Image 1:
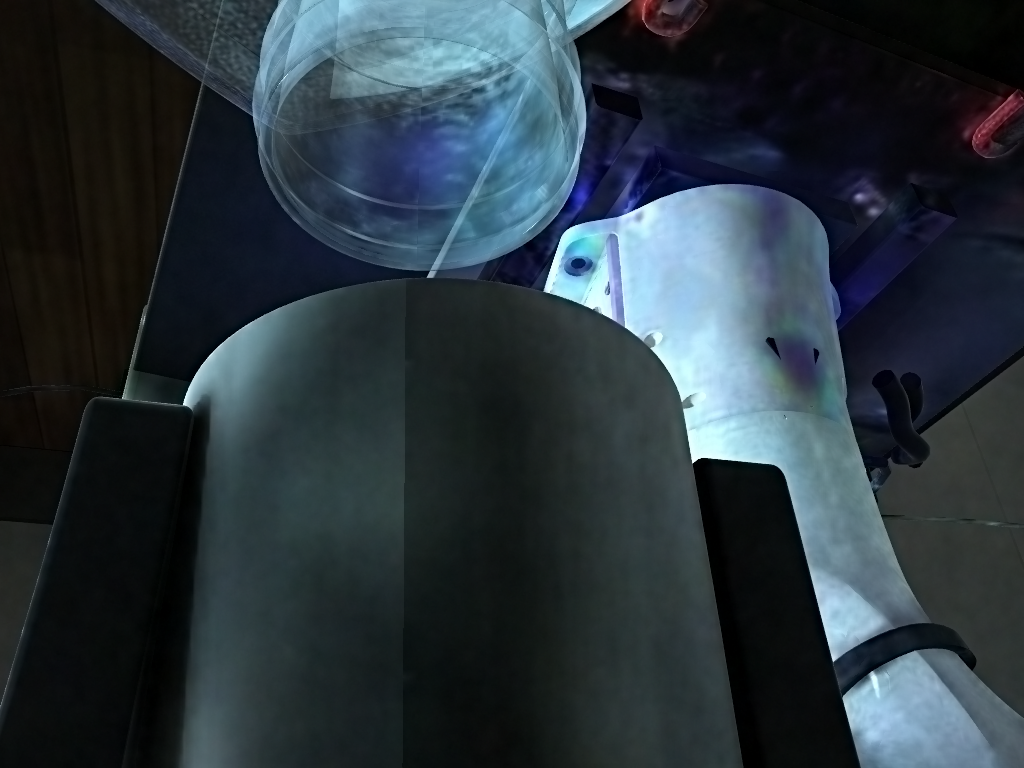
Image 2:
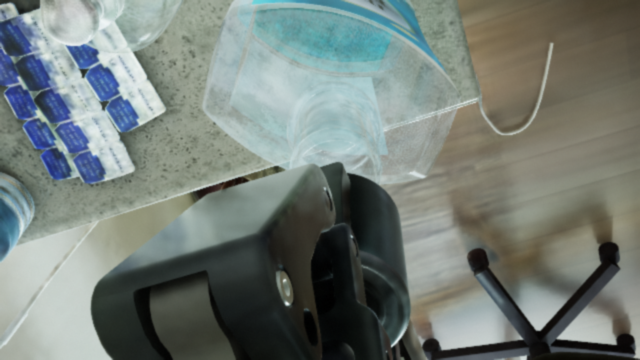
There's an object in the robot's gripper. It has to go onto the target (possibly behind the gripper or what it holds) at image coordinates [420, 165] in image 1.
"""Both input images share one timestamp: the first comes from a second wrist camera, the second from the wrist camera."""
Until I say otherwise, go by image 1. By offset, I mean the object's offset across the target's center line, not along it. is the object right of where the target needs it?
yes
